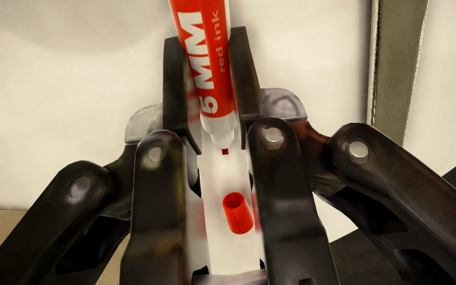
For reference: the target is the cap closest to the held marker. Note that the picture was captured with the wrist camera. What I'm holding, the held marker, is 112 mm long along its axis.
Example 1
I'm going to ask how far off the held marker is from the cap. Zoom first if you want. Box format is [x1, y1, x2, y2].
[180, 100, 320, 240]
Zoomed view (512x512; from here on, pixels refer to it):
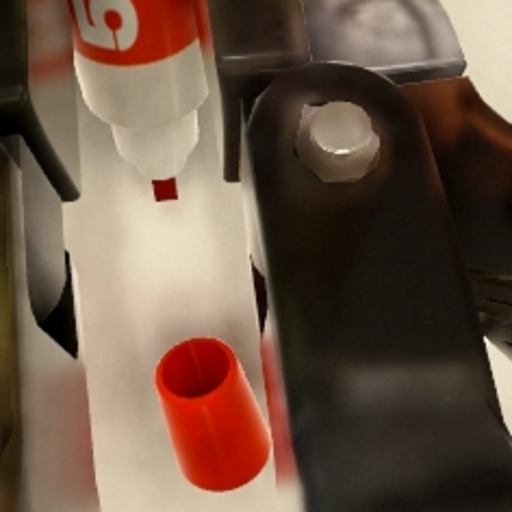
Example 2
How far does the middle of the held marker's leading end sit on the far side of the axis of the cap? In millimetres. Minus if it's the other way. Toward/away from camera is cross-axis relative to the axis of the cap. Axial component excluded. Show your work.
Leading end at x=166, y=192, cap at x=195, y=369
Gap along the axis ≈ 39.6 mm
Pushed straight in, it lands at x=224, y=369
Its miss has a component of 10.1 px closer to the camera
Scale that way ≈ 4.52 px/mm
Offset = 10.1 / 4.52 = 2.2 mm
So: -2.2
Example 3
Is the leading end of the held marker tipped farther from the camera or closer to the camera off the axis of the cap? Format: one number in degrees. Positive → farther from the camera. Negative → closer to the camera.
14
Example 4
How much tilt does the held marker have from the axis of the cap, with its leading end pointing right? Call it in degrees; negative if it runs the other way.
-5
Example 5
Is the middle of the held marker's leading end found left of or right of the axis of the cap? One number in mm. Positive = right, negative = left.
4.7
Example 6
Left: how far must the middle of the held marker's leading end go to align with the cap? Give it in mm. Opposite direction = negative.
4.7
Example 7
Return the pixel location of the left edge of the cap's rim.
x=162, y=380
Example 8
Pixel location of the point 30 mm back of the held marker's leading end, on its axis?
x=137, y=28
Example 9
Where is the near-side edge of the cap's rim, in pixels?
x=204, y=395
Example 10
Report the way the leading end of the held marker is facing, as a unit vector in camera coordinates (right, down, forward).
[0.10, 0.67, 0.73]
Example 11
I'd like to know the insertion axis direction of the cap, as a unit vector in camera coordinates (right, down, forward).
[0.24, 0.79, 0.56]
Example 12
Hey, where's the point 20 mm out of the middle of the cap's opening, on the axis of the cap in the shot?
x=166, y=288
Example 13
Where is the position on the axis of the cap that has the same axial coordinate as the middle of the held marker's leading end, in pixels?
x=132, y=194
